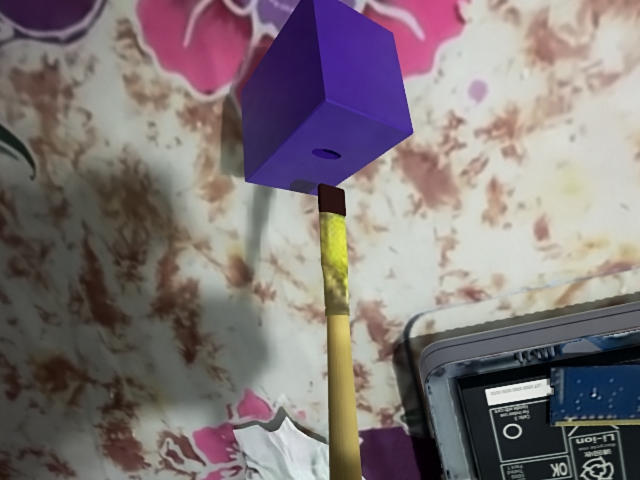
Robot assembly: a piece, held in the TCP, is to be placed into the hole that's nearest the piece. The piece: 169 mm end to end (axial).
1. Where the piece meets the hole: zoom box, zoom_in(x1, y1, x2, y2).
zoom_in(230, 130, 420, 320)
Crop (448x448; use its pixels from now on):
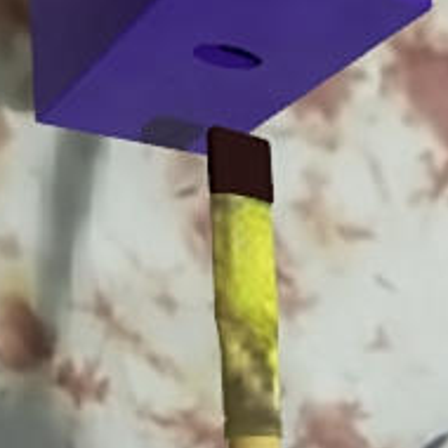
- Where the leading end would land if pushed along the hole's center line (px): (229, 62)
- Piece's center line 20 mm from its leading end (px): (245, 274)
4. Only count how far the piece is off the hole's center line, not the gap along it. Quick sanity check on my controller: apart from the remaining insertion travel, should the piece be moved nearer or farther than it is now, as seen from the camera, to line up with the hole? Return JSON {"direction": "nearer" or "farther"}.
{"direction": "nearer"}
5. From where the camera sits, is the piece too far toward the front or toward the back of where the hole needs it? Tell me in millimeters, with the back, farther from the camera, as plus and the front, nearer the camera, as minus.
+2 mm
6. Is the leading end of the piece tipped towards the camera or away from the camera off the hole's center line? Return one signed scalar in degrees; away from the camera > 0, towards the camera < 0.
+1
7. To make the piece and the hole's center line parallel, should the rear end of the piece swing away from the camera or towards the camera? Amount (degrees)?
1° away
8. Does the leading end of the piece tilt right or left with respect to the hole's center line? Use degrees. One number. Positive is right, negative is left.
+4
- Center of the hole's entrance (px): (227, 57)
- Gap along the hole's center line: 11 mm
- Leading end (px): (238, 133)
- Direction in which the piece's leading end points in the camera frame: [-0.04, -0.95, 0.31]
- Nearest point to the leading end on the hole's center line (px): (236, 128)
